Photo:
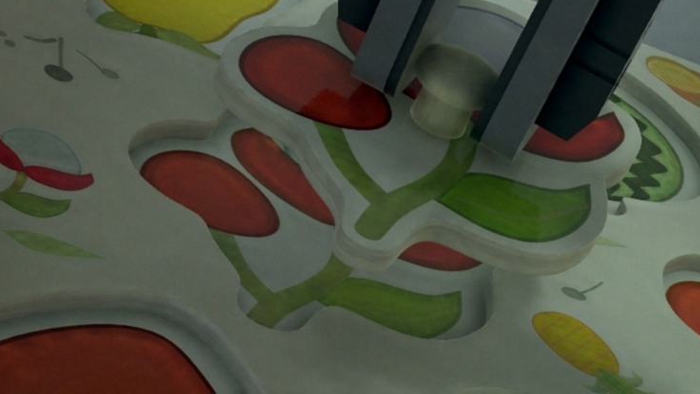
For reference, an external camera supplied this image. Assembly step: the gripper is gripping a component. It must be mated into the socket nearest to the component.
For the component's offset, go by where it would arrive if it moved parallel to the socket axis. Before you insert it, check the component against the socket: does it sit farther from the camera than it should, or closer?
Closer
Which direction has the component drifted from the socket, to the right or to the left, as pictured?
It has drifted to the right.
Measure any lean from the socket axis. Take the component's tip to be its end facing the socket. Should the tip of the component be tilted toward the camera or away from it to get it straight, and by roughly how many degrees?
Toward the camera, 4°
